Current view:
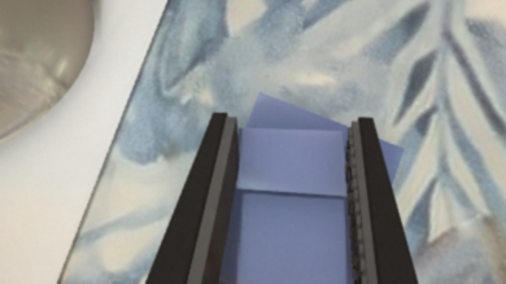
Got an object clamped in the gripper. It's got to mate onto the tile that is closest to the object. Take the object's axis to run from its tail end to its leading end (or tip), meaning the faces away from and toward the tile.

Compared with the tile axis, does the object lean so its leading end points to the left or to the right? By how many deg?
Unclear from this view: somewhere between 28 degrees left and 7 degrees right. A closer look or another angle would help.
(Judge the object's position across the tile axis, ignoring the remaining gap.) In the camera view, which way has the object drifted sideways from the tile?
To the left
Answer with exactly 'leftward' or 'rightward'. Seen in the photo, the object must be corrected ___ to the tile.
rightward
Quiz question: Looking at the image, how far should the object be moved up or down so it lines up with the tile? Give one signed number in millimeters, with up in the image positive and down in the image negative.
-12.3 mm
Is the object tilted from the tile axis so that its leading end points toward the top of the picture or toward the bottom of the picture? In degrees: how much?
Hard to tell from this view: somewhere between 24 degrees up and 10 degrees down. A closer look or another angle would help.
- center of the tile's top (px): (301, 203)
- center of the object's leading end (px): (293, 162)
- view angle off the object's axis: 7 degrees
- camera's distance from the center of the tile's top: 17.6 cm
